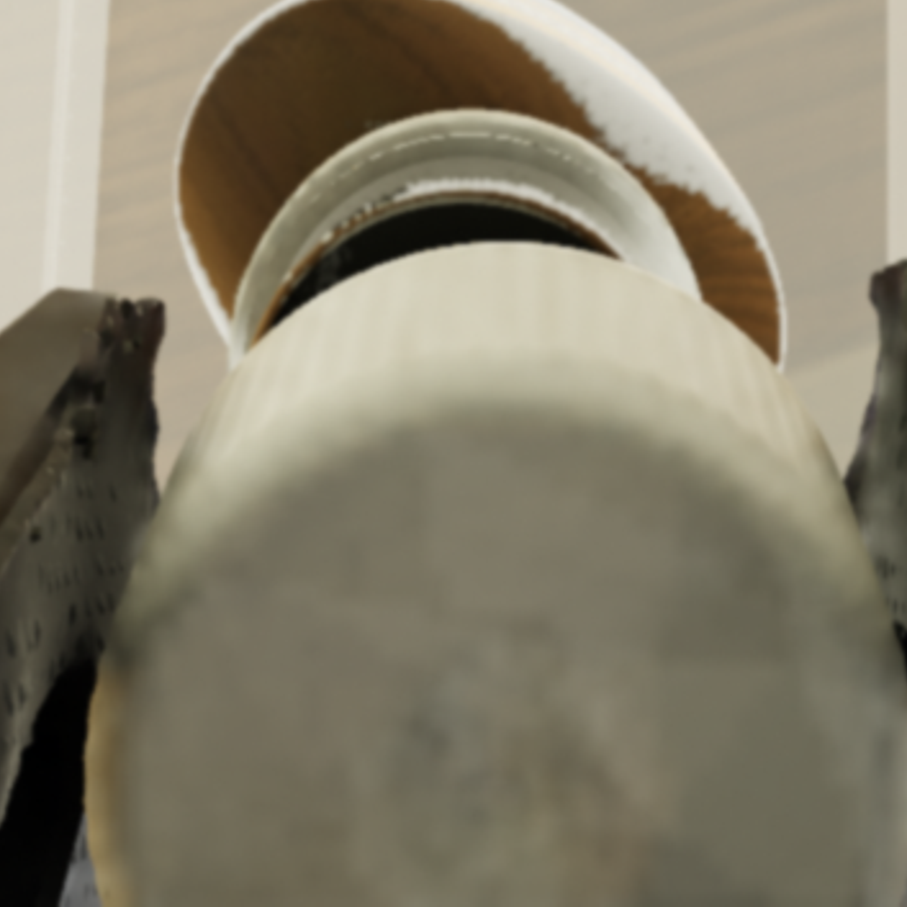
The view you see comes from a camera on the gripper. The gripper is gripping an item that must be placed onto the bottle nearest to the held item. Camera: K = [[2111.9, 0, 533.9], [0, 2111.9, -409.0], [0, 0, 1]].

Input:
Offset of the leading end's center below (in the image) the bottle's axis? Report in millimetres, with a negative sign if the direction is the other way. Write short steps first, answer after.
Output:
Leading end at (505, 604), bottle at (462, 425)
Gap along the axis ≈ 27.3 mm
Pushed straight on, it lands at (510, 427)
Its miss has a component of 1.9 px down in the image
Scale that way ≈ 18.86 px/mm
Offset = 1.9 / 18.86 = 0.1 mm
Final answer: +0.1
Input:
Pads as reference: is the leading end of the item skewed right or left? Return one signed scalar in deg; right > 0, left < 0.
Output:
+1
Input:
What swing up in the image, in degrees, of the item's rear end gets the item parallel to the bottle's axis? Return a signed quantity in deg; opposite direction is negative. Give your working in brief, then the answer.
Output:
Leading end at (505, 604)
10 mm back along its center line: (503, 718)
If it were straight, that would be at (502, 698)
The difference has a component of 19.9 px down in the image
At about 28.11 px/mm, that's 19.9 / 28.11 = 0.7 mm
Its rear end leans asin(0.7 / 10) = 4° that way, so its leading end points up in the image
Final answer: +4
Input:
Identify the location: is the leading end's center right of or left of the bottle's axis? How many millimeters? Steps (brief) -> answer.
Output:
Leading end at (505, 604), bottle at (462, 425)
Gap along the axis ≈ 27.3 mm
Pushed straight on, it lands at (510, 427)
Its miss has a component of 48.4 px right
Scale that way ≈ 18.13 px/mm
Offset = 48.4 / 18.13 = 2.7 mm
Final answer: right, 2.7 mm
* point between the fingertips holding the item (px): (501, 393)
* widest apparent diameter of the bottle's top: 473 px
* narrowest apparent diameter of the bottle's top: 450 px
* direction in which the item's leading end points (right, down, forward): [-0.01, 0.05, 1.00]
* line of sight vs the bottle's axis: 15°
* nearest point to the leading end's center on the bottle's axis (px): (442, 601)
